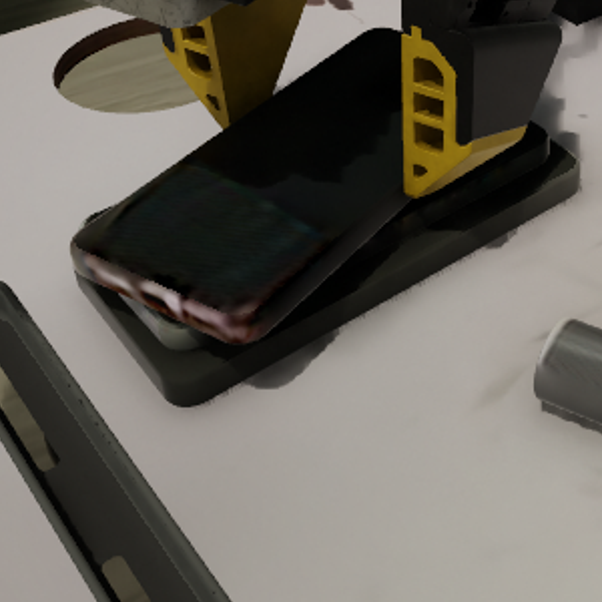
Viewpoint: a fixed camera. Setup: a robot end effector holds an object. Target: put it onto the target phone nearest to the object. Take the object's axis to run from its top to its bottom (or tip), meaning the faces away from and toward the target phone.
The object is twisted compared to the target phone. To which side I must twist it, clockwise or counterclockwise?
Clockwise
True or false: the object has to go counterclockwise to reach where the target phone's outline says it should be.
False.
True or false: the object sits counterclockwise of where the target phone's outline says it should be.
True.
